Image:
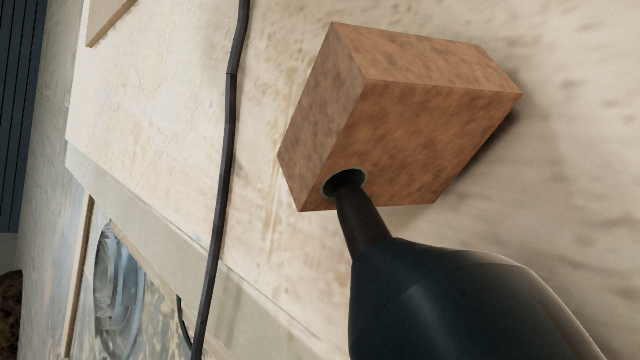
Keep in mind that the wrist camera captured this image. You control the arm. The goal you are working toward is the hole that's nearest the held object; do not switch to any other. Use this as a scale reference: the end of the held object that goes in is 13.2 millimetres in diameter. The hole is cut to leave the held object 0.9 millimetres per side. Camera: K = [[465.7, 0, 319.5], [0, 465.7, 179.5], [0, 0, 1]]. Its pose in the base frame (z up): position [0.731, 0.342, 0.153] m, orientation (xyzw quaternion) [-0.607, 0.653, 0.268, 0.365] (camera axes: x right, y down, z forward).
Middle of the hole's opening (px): (344, 183)
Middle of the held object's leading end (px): (348, 194)
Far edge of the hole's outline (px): (349, 194)
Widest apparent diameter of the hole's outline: 45 px
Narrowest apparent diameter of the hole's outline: 24 px
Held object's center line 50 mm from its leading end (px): (408, 330)
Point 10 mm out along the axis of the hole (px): (355, 207)
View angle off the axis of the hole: 57°

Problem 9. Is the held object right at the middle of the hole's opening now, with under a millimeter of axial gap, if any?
Yes
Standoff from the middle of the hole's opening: 1 mm
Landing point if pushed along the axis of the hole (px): (348, 193)

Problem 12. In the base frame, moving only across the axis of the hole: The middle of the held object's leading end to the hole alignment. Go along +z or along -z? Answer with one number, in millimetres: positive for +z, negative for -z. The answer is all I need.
5

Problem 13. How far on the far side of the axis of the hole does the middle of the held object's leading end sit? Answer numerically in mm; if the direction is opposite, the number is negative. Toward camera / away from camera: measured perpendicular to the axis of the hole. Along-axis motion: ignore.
6

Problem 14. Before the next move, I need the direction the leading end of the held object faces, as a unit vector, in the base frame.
[0.80, 0.59, -0.09]

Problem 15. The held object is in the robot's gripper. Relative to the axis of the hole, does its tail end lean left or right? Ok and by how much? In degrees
Left, 1°

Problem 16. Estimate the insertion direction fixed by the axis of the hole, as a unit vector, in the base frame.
[0.83, 0.55, 0.00]

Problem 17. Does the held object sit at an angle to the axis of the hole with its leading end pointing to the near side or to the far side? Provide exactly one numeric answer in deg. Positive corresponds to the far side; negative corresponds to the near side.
6

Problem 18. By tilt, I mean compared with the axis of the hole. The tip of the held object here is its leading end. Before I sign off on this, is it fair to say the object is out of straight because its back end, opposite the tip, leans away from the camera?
No
